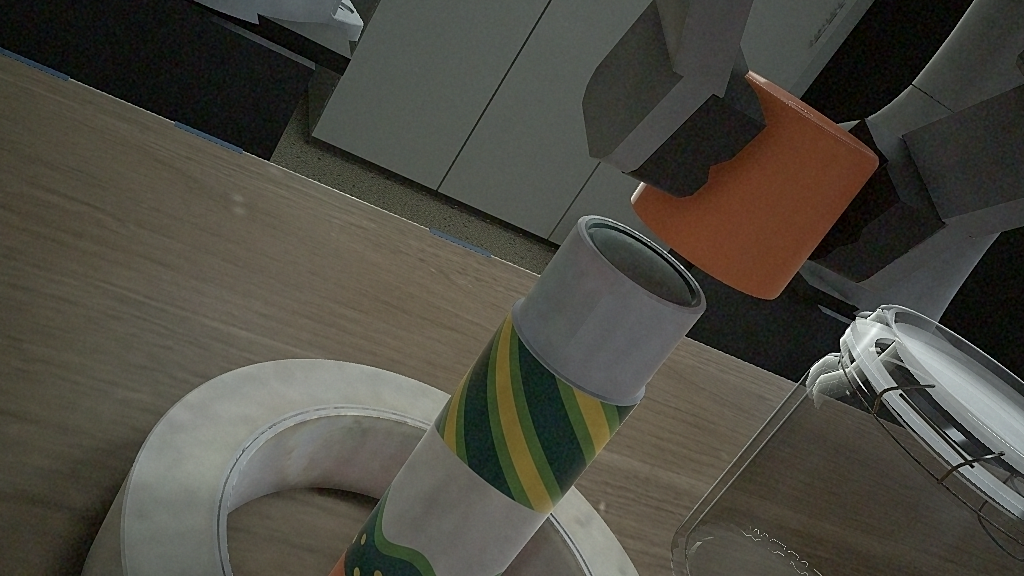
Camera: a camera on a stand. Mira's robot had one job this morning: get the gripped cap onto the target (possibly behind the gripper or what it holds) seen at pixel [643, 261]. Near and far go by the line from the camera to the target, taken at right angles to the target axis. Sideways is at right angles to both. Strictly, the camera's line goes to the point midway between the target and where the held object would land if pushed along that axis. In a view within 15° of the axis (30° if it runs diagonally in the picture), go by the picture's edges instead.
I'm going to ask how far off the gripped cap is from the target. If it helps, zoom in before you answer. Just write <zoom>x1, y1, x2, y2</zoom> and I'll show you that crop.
<zoom>520, 0, 950, 430</zoom>
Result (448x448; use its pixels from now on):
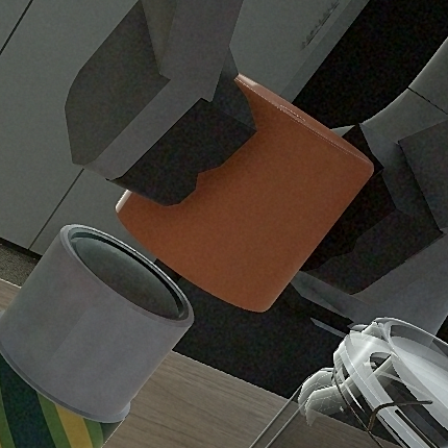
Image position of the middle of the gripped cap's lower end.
[191, 255]
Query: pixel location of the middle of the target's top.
[129, 272]
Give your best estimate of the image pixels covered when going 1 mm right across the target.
6.6
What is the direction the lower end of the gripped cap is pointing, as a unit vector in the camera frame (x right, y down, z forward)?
[-0.50, 0.78, 0.38]
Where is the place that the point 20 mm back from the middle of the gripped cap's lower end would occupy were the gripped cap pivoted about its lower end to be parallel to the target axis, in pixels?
[279, 141]
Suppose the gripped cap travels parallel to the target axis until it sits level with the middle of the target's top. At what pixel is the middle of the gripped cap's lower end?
[159, 297]
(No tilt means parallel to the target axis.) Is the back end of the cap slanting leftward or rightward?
It slants leftward.
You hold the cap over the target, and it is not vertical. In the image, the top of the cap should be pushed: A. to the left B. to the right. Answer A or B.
B
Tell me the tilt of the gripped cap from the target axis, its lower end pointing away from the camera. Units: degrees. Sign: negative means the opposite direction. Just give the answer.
-1
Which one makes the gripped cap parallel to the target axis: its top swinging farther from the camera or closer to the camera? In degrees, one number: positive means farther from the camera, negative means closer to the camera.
-1
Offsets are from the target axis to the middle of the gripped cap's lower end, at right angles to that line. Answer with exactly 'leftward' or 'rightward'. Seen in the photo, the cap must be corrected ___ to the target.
leftward
